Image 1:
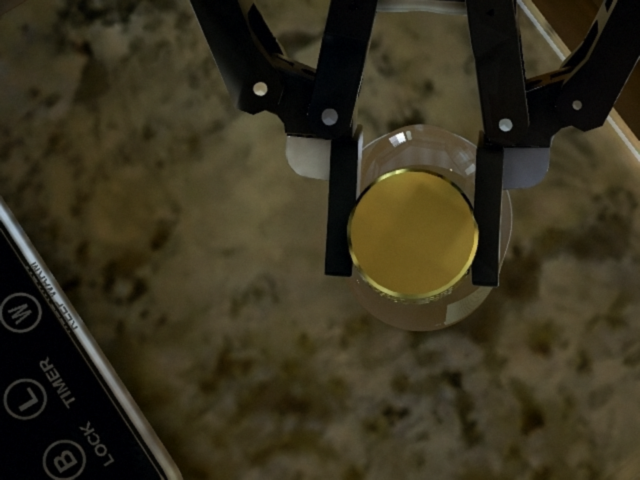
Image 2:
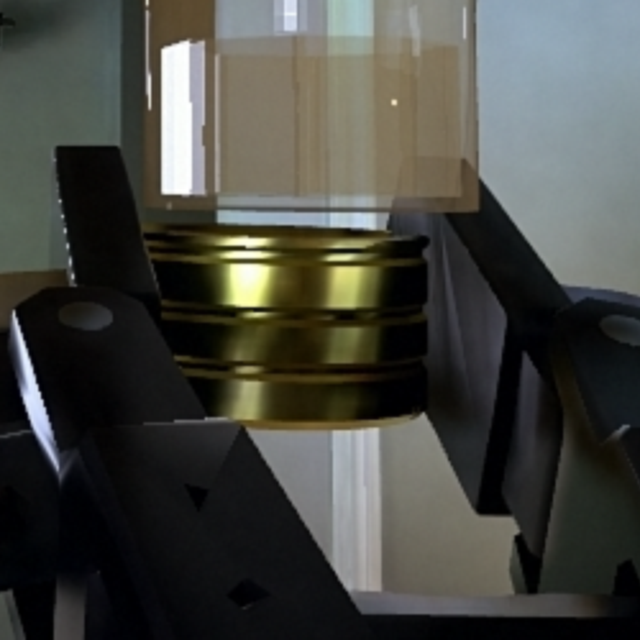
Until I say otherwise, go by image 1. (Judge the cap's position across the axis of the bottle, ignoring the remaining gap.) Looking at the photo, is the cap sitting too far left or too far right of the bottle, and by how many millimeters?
Too far left, 1.9 mm
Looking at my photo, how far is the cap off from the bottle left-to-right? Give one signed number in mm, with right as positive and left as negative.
-1.9 mm
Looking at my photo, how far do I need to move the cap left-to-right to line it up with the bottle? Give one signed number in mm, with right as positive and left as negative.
+1.9 mm
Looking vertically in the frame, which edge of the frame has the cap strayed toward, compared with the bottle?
The bottom edge
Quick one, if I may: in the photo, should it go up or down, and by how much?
Up, 16.1 mm
